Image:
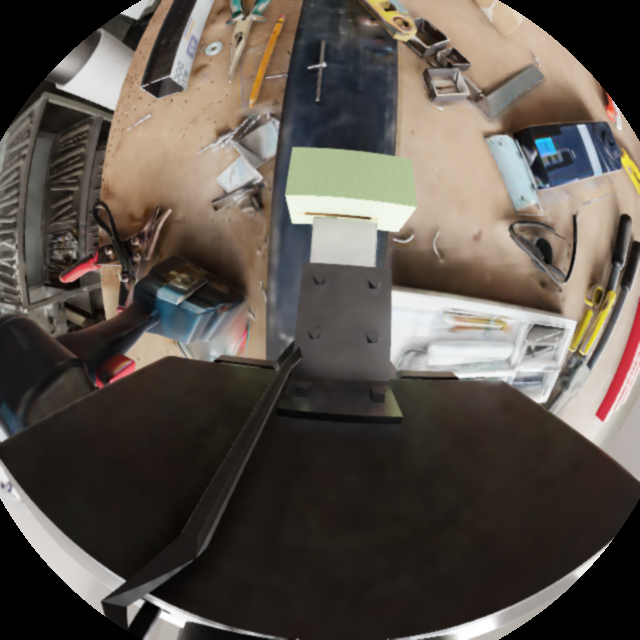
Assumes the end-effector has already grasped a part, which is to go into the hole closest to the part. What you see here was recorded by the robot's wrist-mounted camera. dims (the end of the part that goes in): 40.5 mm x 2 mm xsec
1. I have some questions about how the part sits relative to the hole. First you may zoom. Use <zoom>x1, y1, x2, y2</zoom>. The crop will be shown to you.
<zoom>280, 150, 410, 280</zoom>
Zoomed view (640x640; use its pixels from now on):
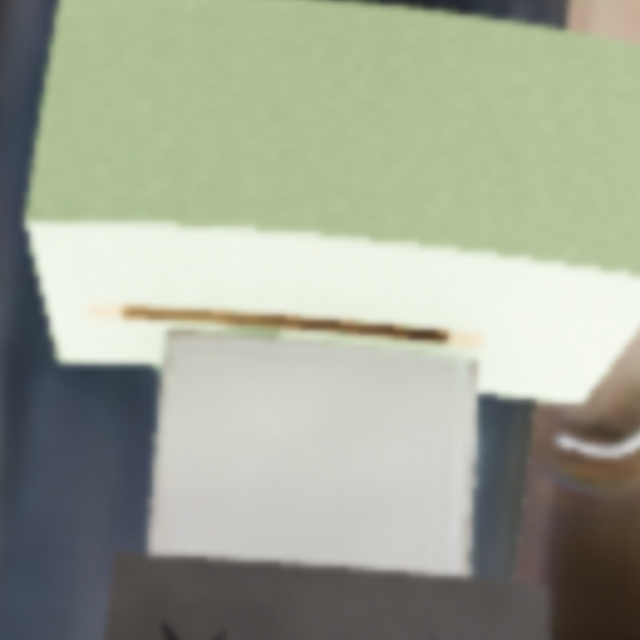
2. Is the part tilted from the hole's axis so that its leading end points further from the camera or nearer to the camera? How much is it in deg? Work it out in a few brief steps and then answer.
If it were straight, the part would be seen about 63° from end-on
It's seen about 73° from end-on
Its tail end leans 73 - 63 = 10° further from the camera, so its leading end points nearer to the camera
So: 10° nearer
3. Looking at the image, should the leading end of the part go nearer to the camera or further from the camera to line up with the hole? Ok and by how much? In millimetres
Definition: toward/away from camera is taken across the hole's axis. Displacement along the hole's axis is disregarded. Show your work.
Leading end at (322, 337), hole at (286, 322)
Gap along the axis ≈ 1.1 mm
Pushed straight in, it lands at (322, 330)
Its miss has a component of 6.1 px further from the camera
Scale that way ≈ 3.49 px/mm
Offset = 6.1 / 3.49 = 1.7 mm
So: 1.7 mm nearer
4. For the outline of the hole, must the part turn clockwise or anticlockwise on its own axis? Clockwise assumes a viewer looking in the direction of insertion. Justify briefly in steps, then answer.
Across its leading end, its midline runs from (165, 329) to (477, 350)
Matched to the hole, that would run from (164, 327) to (476, 352)
So it's rolled about 3° anticlockwise
So: Clockwise
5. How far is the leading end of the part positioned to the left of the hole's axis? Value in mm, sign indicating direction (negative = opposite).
-4.6
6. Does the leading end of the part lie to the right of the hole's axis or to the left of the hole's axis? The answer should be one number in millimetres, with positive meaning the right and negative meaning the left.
4.6
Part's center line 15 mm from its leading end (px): (316, 449)
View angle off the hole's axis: 63°
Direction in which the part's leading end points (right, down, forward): [0.06, -0.99, -0.11]
